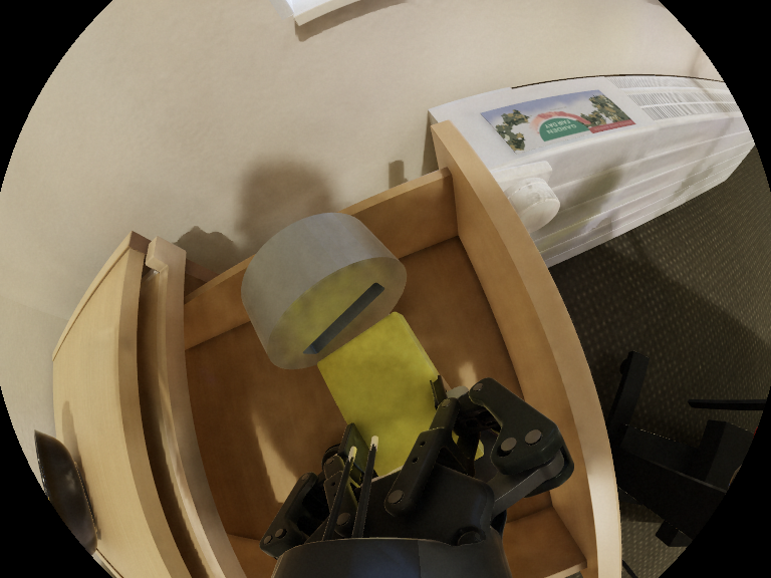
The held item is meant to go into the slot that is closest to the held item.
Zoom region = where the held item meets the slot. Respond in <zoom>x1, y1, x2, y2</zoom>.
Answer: <zoom>210, 230, 500, 520</zoom>
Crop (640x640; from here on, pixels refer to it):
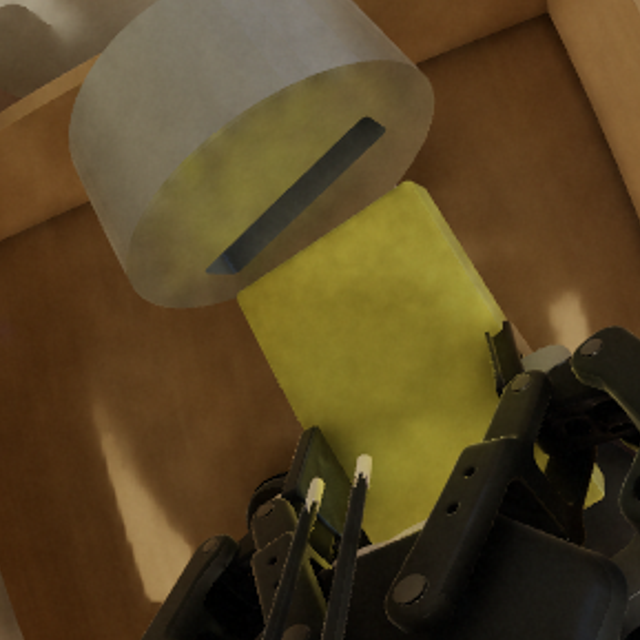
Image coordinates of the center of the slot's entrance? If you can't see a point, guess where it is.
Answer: x=294, y=202
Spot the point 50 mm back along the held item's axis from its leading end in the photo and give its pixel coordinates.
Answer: x=403, y=375
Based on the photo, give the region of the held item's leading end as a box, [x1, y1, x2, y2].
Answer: [232, 176, 423, 294]
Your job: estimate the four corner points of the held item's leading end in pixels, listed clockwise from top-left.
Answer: x=232, y=294, x=407, y=176, x=423, y=184, x=259, y=293
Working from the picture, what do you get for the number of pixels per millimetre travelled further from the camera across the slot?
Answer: 1.3
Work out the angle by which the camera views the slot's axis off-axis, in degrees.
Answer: 66 degrees
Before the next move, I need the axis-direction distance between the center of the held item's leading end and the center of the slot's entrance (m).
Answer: 0.0115 m
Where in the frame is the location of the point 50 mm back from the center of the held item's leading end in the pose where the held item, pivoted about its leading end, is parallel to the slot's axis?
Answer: x=420, y=363
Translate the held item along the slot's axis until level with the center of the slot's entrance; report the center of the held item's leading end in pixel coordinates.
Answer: x=307, y=214
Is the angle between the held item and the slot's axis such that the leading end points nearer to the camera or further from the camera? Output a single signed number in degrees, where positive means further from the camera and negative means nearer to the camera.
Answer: -5
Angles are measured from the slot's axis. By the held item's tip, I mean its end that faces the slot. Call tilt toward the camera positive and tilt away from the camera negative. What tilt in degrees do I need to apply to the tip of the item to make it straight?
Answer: -5°
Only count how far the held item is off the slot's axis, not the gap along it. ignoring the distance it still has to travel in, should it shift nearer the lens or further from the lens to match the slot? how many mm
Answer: nearer the lens, 14.3 mm
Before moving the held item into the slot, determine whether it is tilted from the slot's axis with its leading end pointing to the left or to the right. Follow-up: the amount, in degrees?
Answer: right, 8 degrees
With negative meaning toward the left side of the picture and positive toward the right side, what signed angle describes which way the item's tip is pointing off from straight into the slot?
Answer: +8°
